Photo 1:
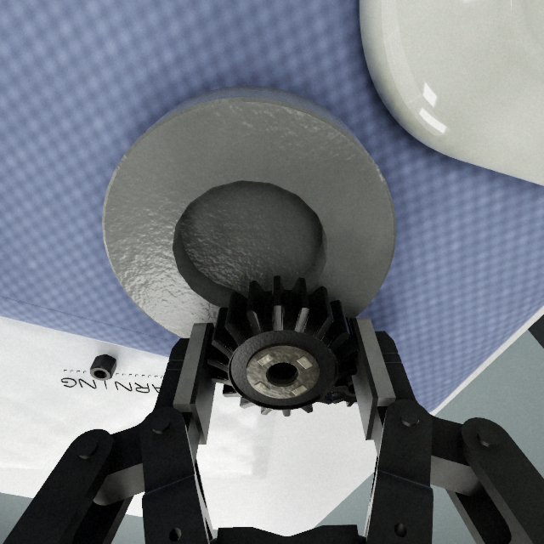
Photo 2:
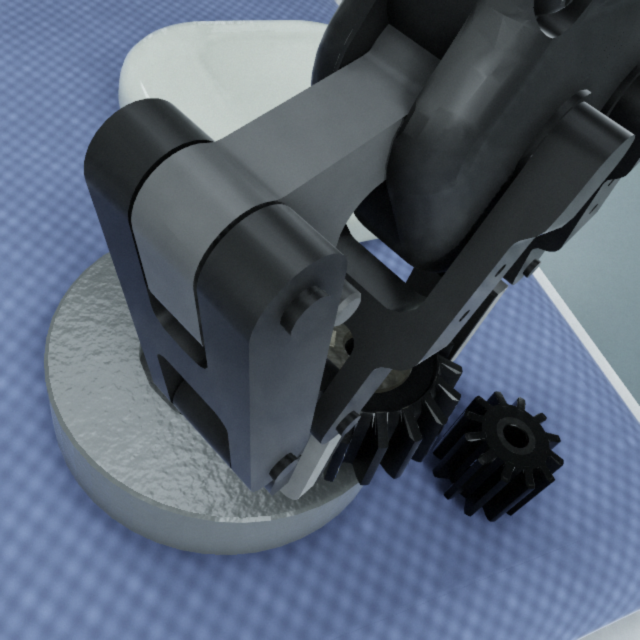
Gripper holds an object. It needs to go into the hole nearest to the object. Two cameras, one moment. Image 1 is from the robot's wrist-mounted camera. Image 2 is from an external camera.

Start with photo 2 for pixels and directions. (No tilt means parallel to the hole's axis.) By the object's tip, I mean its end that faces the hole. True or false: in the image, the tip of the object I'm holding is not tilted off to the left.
True

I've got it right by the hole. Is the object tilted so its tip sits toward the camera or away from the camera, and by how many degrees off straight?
Tip toward the camera, 2°

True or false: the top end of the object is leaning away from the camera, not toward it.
True

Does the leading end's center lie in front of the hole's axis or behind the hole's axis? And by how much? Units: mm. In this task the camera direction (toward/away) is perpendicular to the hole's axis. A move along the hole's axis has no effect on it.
in front, 7.8 mm

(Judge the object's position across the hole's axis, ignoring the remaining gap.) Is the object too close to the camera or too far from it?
Too close
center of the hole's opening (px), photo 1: (250, 254)
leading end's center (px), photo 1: (281, 331)
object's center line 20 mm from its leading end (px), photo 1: (282, 369)
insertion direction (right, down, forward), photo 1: [0.00, -0.56, 0.83]
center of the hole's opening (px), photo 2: (237, 346)
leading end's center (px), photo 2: (346, 397)
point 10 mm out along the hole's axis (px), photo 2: (242, 325)
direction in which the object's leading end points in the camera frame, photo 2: [-0.18, 0.65, 0.73]
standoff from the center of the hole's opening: 5.0 mm
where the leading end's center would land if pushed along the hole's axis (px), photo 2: (341, 407)
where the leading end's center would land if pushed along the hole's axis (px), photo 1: (281, 323)

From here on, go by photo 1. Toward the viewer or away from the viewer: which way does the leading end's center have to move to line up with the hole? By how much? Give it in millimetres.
toward, 31.9 mm

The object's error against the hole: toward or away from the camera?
Away
